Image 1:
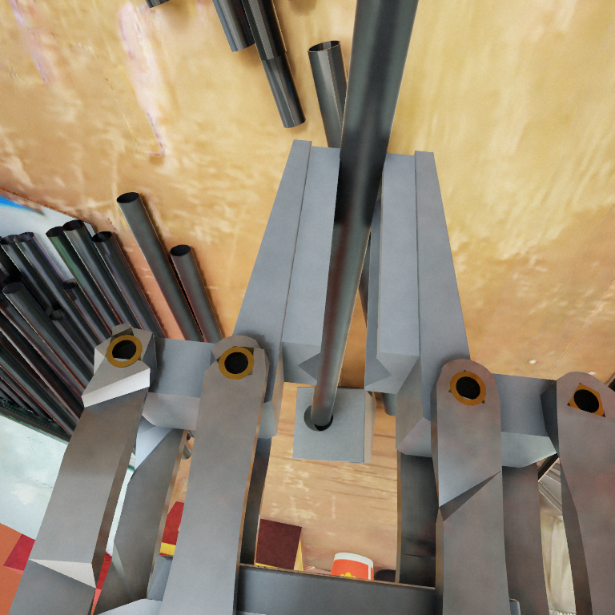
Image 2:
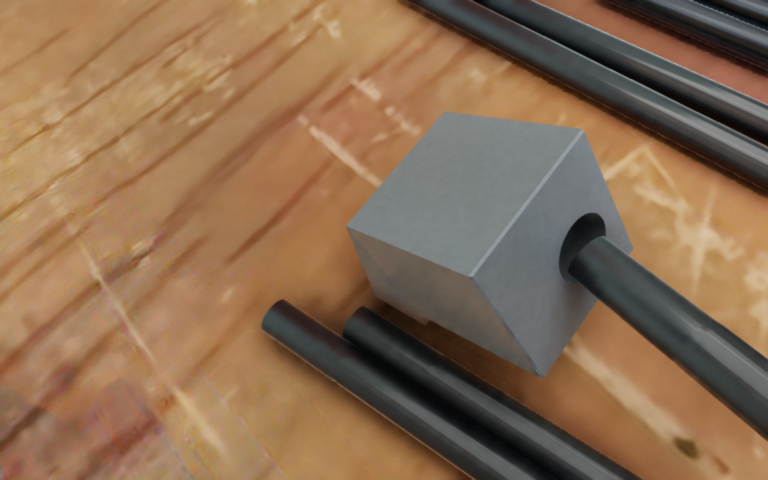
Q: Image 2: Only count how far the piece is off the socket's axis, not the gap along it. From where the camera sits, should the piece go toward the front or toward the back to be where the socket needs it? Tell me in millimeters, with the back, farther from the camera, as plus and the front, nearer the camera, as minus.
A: +1.1 mm
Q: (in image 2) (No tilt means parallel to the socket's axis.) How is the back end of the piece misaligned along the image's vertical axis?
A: Tilted down
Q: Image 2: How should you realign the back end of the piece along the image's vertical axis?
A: Tilt it up
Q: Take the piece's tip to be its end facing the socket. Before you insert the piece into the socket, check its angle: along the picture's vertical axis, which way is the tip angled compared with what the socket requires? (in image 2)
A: Up
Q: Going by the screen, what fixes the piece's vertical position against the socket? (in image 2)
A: Bring it higher
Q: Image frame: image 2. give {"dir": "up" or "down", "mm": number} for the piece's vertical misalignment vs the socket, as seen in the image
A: {"dir": "down", "mm": 1.4}
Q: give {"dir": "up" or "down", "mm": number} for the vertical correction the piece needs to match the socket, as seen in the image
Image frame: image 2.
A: {"dir": "up", "mm": 1.4}
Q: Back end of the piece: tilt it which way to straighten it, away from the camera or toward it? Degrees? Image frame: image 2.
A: Toward the camera, 10°
